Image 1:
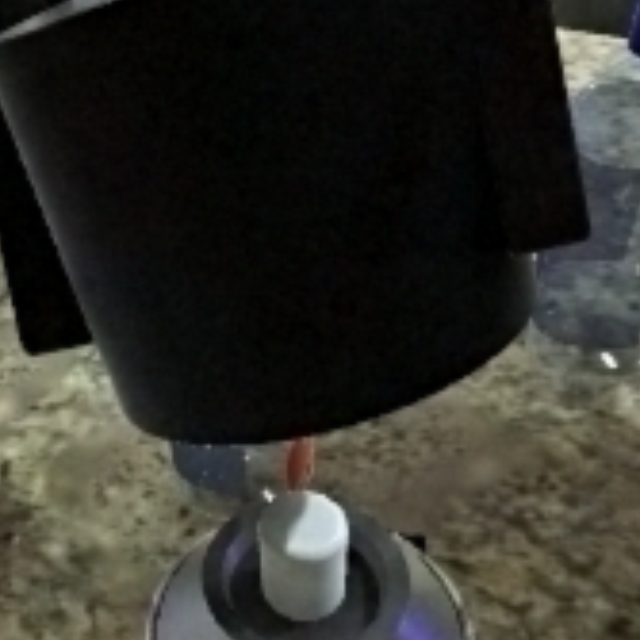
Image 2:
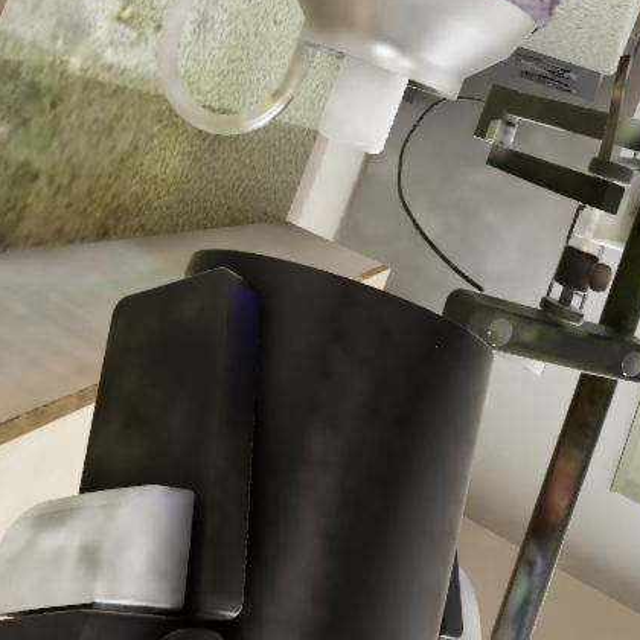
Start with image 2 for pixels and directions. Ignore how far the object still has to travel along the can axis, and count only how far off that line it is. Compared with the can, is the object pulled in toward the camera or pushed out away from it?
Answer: Pulled in

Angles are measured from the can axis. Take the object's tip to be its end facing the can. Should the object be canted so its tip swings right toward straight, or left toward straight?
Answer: Right

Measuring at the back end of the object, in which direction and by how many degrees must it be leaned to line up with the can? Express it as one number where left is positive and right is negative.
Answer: +3°

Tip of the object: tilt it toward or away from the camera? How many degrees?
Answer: Toward, 24°

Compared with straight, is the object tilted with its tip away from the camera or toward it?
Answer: It's tilted with its tip away from the camera.

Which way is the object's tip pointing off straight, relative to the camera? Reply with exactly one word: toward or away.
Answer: away

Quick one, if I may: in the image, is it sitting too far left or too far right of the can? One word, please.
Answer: right

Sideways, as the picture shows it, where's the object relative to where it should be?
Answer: Too far right
